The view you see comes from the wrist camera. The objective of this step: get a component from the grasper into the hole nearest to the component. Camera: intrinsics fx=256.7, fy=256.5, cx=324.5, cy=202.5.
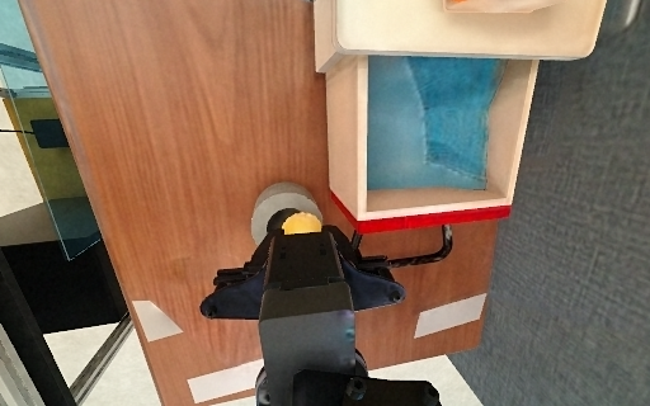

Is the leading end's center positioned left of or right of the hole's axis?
Right
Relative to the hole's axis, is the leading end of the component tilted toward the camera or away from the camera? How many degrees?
Toward, 4°
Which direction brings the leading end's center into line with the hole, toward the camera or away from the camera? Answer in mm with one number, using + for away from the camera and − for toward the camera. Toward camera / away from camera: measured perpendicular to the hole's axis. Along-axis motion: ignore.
-2.8
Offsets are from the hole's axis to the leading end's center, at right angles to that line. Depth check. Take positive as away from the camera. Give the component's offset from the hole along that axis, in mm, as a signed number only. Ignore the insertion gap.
+2.8
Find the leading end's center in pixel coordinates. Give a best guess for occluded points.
(301, 229)
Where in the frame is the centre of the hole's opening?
(288, 227)
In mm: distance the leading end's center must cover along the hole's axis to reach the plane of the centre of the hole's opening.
Unclear from this far: roughly 0 to 17 mm. A closer look would settle it.
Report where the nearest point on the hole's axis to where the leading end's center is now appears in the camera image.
(288, 228)
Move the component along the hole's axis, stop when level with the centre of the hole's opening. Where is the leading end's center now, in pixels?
(301, 228)
